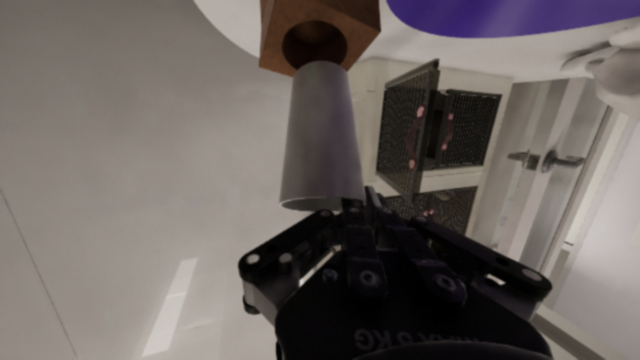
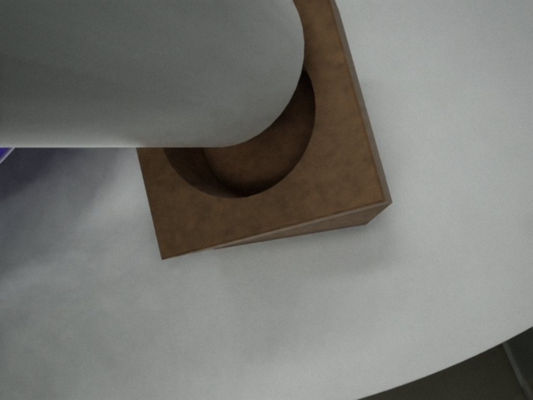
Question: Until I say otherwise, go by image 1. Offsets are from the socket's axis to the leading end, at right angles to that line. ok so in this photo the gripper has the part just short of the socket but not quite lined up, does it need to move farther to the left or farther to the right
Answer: farther to the left
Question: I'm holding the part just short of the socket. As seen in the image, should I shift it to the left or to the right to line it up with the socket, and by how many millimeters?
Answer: To the left, 5.5 mm
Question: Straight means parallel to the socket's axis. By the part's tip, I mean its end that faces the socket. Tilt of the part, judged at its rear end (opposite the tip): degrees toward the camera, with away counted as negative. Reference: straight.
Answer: 6°
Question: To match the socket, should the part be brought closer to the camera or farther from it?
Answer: Closer
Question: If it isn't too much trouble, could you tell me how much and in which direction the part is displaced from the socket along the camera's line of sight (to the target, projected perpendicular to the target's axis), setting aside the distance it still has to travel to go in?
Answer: 11.5 mm away from the camera
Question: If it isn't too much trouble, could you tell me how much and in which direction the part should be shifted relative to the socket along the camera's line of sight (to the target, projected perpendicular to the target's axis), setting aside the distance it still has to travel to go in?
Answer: 11.5 mm toward the camera
